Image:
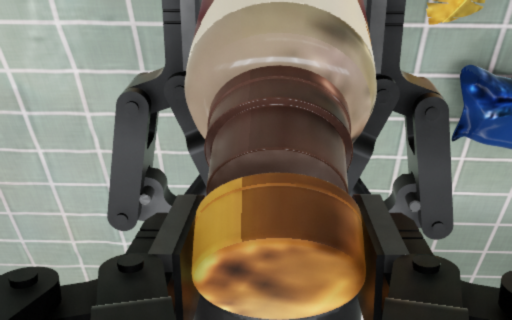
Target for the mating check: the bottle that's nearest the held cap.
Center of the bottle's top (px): (276, 199)
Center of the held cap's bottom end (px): (277, 222)
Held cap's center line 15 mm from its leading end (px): (278, 279)
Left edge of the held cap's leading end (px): (195, 222)
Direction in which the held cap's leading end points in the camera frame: [0.02, -0.77, 0.63]
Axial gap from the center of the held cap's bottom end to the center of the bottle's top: 5 mm
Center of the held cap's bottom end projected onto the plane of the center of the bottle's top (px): (278, 207)
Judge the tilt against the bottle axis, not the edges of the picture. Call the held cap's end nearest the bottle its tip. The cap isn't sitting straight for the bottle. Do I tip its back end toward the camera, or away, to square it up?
Toward
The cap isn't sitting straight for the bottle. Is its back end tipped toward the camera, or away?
Away
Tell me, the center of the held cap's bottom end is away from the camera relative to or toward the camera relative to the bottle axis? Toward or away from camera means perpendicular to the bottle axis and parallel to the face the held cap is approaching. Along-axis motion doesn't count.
Away
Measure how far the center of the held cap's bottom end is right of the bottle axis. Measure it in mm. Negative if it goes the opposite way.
0
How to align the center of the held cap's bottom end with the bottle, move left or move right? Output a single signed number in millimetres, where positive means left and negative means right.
0
